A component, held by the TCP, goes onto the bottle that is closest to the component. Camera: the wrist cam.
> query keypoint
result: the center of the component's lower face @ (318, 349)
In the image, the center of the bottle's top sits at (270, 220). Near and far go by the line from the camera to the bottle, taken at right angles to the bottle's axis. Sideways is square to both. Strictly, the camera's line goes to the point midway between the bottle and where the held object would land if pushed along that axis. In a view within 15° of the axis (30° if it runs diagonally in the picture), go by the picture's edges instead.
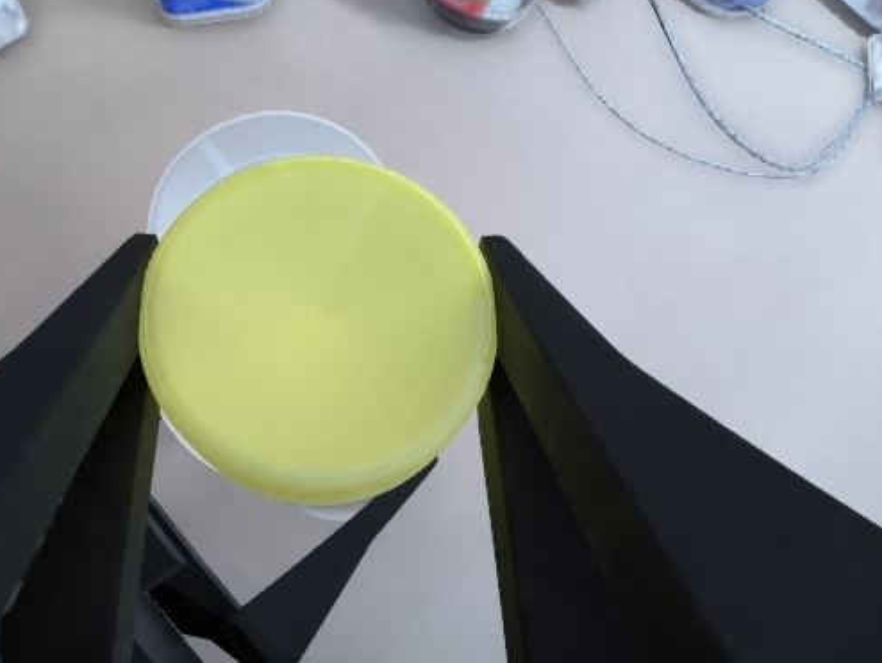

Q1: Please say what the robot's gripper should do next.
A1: Swing the component's back end 5 degrees left, pivoting on its leading end. Shift the component 21.6 mm away from the camera. Then push it straight on.
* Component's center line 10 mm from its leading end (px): (317, 329)
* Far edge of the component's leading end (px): (265, 215)
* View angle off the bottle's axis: 23 degrees
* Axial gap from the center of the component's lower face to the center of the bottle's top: 4.2 mm
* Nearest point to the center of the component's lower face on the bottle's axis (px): (266, 209)
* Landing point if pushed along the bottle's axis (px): (320, 356)
